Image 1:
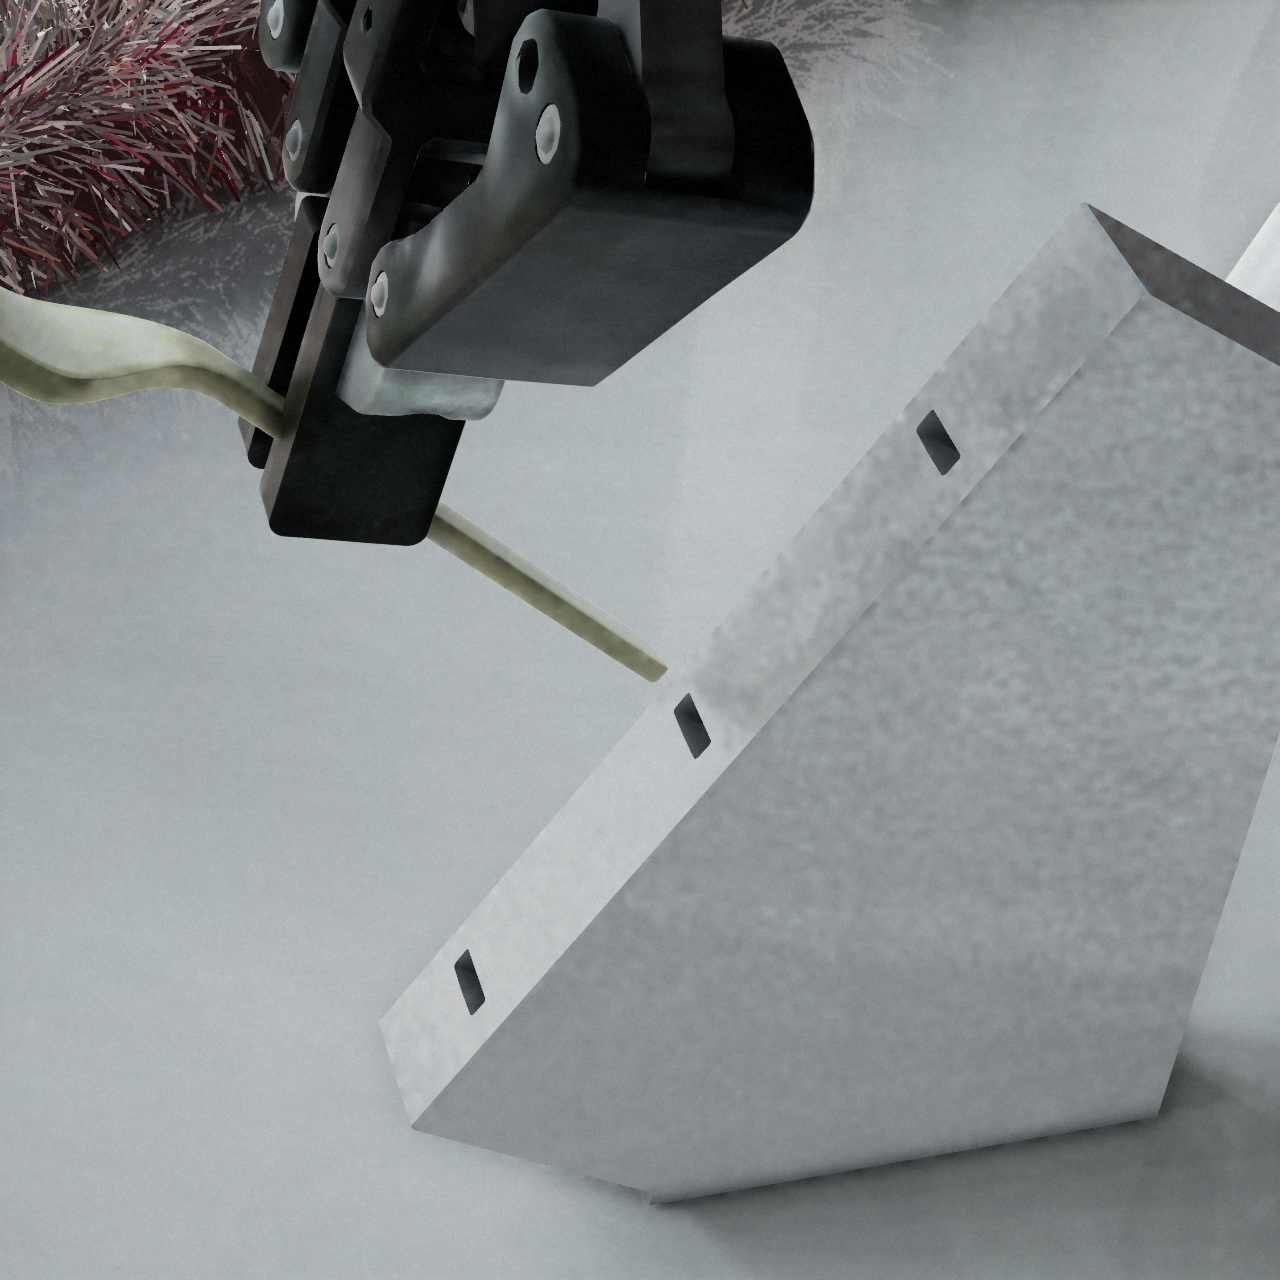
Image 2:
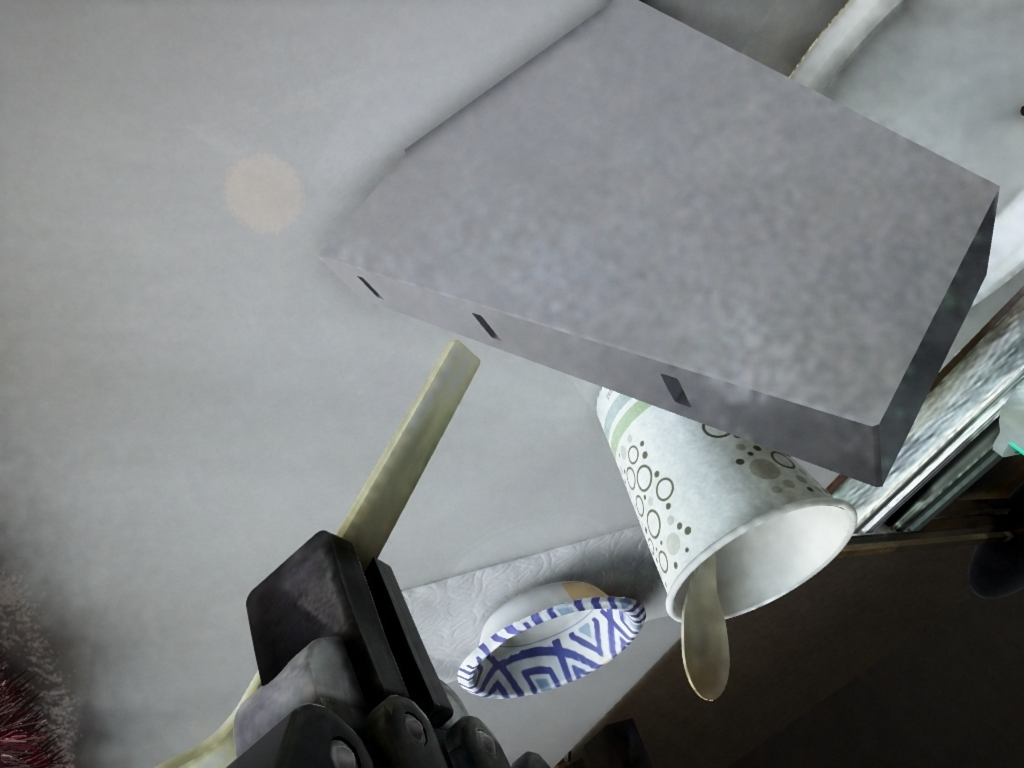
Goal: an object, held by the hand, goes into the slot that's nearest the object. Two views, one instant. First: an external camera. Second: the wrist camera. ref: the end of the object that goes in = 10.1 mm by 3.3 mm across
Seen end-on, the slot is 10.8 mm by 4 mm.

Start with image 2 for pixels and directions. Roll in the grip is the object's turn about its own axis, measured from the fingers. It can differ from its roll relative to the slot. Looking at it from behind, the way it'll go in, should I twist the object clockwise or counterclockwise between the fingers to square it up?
clockwise
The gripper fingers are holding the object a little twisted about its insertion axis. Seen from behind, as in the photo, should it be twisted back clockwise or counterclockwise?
Clockwise
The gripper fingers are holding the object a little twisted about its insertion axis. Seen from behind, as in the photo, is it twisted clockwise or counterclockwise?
Counterclockwise
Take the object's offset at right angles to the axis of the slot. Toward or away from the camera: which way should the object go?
Away from the camera
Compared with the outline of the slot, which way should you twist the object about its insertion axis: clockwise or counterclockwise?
Twist it clockwise.
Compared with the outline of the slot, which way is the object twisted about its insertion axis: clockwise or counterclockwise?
It's twisted counterclockwise.
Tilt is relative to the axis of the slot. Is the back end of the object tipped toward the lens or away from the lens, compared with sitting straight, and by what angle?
Toward the lens, 8°
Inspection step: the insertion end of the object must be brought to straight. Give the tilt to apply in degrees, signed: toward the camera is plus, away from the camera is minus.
8°
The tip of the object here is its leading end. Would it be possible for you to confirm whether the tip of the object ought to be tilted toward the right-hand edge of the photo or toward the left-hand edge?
It ought to be tilted toward the right-hand edge.
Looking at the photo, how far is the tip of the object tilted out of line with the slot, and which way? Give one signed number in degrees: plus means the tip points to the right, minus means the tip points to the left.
-7°
